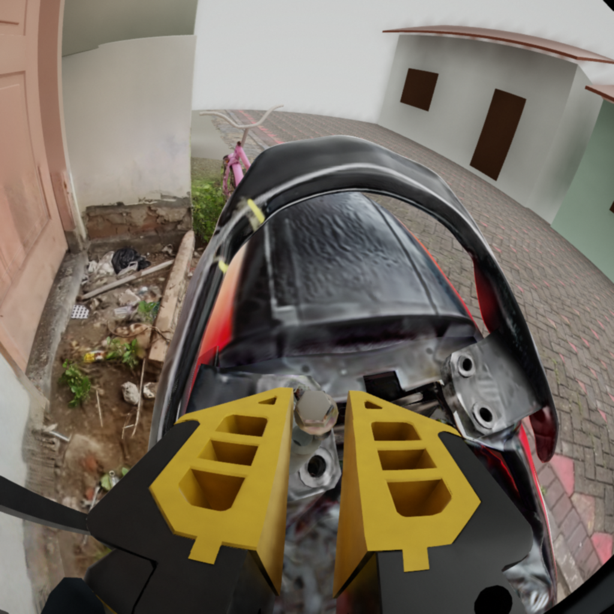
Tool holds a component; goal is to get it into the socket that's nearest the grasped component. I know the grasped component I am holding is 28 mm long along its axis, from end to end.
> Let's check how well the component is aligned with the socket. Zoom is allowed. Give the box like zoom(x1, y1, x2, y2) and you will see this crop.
zoom(250, 370, 390, 510)
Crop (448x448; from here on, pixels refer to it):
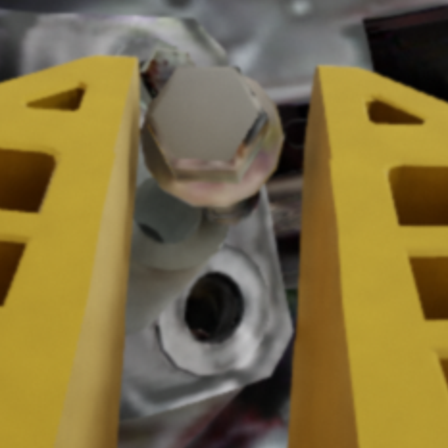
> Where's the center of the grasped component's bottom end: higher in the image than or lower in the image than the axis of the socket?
higher
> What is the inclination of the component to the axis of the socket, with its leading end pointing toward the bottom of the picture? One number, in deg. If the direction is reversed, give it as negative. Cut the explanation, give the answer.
-6
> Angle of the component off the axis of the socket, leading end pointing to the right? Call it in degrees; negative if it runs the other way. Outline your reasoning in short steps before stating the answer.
Leading end at [229, 198]
20 mm back along its center line: [214, 144]
If it were straight, that would be at [287, 124]
The difference has a component of 69.9 px to the left
At about 9.88 px/mm, that's 69.9 / 9.88 = 7.1 mm
Its upper end leans asin(7.1 / 20) = 21° that way, so its leading end points to the right
=> 21
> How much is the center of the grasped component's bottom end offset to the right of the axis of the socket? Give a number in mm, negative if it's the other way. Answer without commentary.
6.9
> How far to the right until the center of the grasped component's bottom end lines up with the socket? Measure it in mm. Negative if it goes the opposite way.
-6.9
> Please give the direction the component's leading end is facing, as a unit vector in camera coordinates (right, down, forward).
[0.12, 0.63, 0.77]
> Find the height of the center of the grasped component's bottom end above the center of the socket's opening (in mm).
1.9 mm
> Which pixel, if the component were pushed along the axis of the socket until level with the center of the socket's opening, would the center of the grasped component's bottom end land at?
[225, 204]
